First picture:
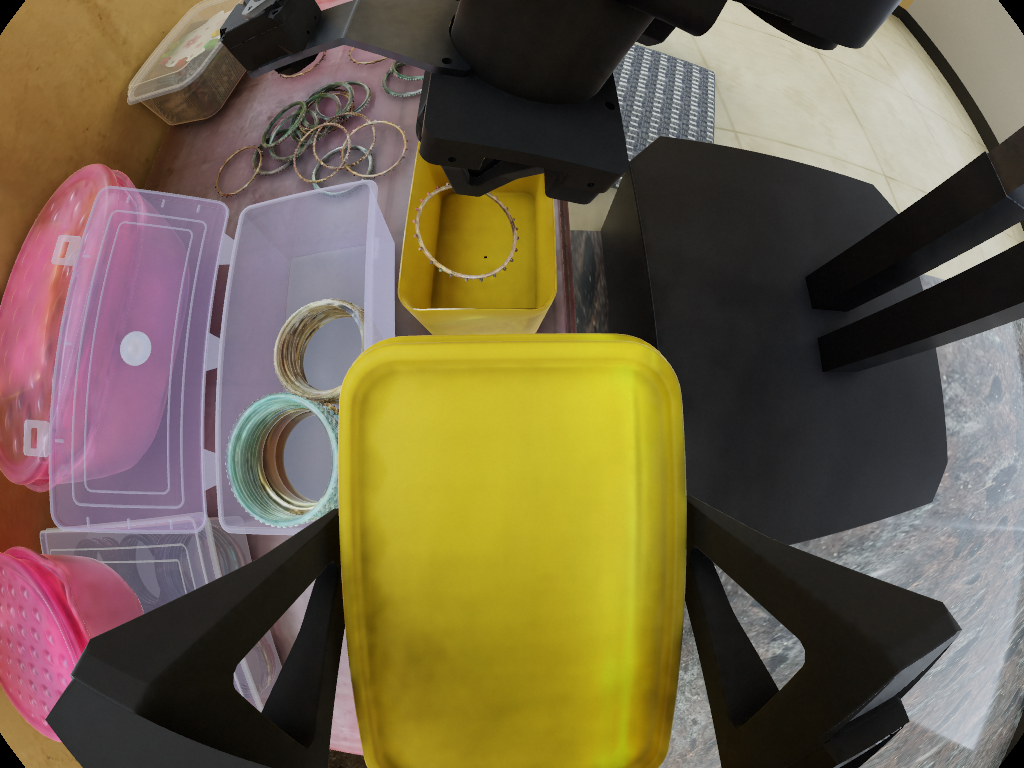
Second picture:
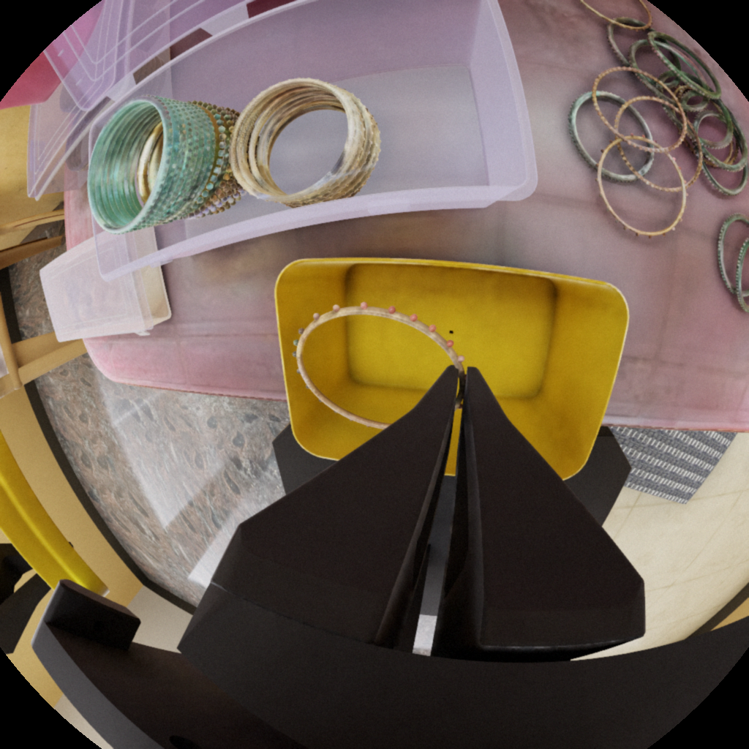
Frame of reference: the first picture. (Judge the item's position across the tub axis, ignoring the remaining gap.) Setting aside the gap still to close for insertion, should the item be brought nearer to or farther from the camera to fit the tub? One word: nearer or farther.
farther
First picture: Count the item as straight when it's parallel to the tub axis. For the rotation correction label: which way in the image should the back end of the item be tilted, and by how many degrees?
Left, 23.0°
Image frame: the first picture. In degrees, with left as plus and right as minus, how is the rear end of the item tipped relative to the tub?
-23.0°
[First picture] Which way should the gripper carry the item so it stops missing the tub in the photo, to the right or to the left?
It should carry it to the right.
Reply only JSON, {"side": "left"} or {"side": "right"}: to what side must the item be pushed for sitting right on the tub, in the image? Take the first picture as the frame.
{"side": "right"}
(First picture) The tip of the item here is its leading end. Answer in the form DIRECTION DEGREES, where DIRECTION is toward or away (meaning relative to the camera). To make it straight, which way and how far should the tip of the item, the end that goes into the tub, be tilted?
toward 6.5
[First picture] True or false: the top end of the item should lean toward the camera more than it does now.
False
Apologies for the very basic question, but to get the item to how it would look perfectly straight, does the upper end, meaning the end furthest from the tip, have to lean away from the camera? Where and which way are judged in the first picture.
Yes
